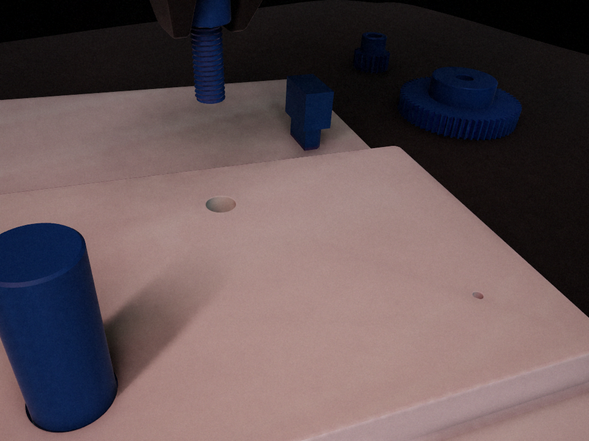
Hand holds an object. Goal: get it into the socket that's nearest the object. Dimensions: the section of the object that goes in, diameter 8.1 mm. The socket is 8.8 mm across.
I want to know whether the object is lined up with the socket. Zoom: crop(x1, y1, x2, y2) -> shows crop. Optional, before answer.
crop(80, 0, 400, 320)
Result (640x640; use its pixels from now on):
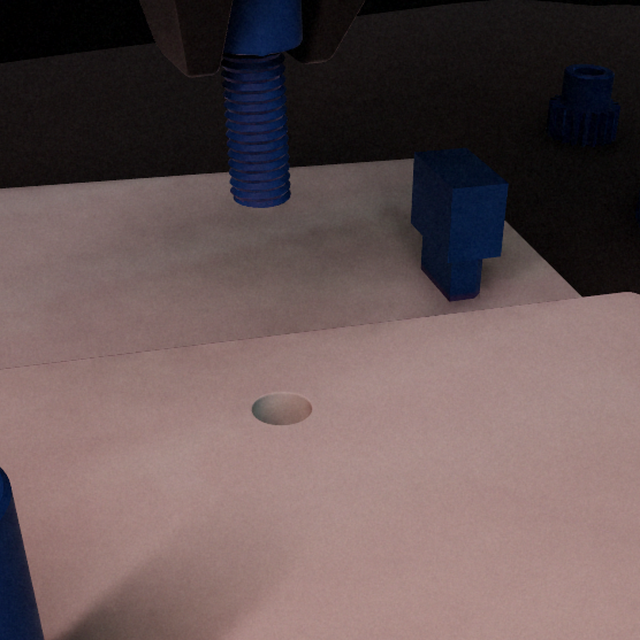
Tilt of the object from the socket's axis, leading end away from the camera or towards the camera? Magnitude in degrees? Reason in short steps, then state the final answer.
Leading end at [261, 196]
20 mm back along its center line: [251, 44]
If it were straight, that would be at [255, 44]
The difference has a component of 0.2 px towards the camera
At about 2.13 px/mm, that's 0.2 / 2.13 = 0.1 mm
Its upper end leans asin(0.1 / 20) = 0° that way
So: 0 degrees
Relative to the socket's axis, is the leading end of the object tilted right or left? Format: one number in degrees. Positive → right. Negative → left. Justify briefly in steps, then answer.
Leading end at [261, 196]
20 mm back along its center line: [251, 44]
If it were straight, that would be at [255, 44]
The difference has a component of 3.5 px left
At about 8.09 px/mm, that's 3.5 / 8.09 = 0.4 mm
Its upper end leans asin(0.4 / 20) = 1° that way, so its leading end points right
So: 1
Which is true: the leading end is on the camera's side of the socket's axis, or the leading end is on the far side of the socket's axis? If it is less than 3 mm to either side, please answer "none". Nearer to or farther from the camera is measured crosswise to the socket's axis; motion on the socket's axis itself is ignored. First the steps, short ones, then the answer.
Leading end at [261, 196], socket at [282, 407]
Gap along the axis ≈ 33.6 mm
Pushed straight in, it lands at [268, 402]
Its miss has a component of 5.8 px away from the camera
Scale that way ≈ 3.54 px/mm
Offset = 5.8 / 3.54 = 1.6 mm
So: none
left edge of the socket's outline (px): [252, 408]
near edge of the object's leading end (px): [261, 208]
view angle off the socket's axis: 57 degrees
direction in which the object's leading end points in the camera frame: [-0.04, 0.81, 0.58]
